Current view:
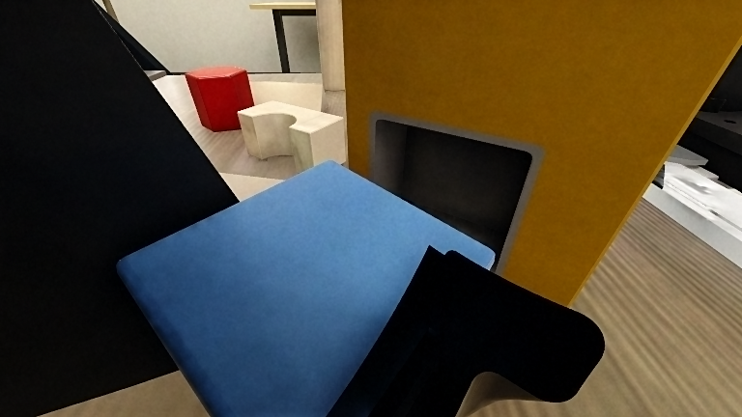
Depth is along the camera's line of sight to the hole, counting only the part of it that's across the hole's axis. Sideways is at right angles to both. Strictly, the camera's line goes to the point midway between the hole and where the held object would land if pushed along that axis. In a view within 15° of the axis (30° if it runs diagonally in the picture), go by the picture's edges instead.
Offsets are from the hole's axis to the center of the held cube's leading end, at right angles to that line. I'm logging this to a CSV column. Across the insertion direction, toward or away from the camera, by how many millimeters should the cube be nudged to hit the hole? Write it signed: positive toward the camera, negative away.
-4.3

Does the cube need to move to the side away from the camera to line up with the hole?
Yes

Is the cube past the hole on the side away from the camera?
No

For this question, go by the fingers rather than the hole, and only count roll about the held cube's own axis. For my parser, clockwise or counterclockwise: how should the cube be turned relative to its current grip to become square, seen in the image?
counterclockwise

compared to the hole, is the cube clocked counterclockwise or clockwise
clockwise

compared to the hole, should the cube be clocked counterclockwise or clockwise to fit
counterclockwise

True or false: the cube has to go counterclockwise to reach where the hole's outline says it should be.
True.

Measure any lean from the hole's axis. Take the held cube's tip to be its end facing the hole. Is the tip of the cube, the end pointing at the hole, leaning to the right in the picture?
Yes

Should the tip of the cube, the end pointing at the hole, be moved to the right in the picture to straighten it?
No
